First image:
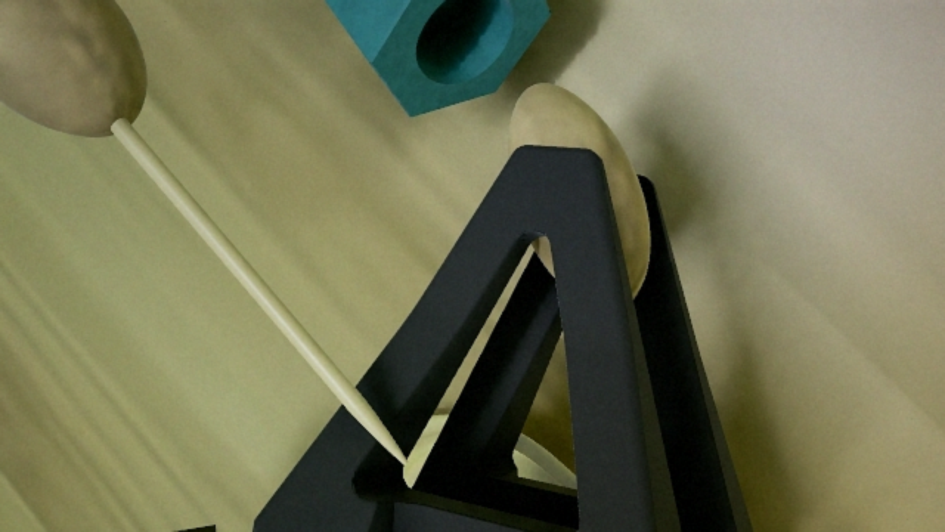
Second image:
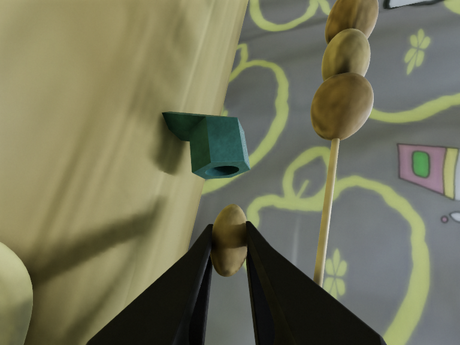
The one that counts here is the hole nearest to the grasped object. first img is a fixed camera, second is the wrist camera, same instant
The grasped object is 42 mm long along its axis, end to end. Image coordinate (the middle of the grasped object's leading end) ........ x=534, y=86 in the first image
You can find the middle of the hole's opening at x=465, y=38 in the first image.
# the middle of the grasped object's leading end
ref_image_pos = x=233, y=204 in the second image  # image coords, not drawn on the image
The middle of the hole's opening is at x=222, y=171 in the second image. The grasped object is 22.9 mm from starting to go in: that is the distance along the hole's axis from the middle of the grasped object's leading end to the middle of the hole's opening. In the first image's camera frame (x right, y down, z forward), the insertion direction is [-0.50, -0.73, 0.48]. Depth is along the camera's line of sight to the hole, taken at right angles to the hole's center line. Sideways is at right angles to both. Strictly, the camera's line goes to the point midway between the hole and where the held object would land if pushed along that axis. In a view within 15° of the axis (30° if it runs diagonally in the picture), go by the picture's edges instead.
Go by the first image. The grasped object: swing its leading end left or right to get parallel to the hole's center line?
left
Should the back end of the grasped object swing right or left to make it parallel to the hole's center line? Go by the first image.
right
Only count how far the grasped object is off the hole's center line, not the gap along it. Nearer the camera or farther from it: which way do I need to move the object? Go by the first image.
Farther from it.
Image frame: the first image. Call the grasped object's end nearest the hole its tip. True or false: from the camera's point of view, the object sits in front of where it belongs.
True
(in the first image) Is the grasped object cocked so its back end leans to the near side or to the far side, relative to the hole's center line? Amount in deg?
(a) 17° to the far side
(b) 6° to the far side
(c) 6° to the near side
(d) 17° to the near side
a
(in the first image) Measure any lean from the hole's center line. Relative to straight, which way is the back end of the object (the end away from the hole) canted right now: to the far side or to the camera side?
Far side
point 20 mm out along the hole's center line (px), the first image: x=518, y=104
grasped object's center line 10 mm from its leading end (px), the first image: x=553, y=137
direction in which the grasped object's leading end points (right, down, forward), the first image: [-0.33, -0.93, 0.15]
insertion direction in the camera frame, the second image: [-0.13, -0.95, 0.29]
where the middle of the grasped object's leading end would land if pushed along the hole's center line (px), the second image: x=229, y=172
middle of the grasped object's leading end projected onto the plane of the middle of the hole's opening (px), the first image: x=470, y=8
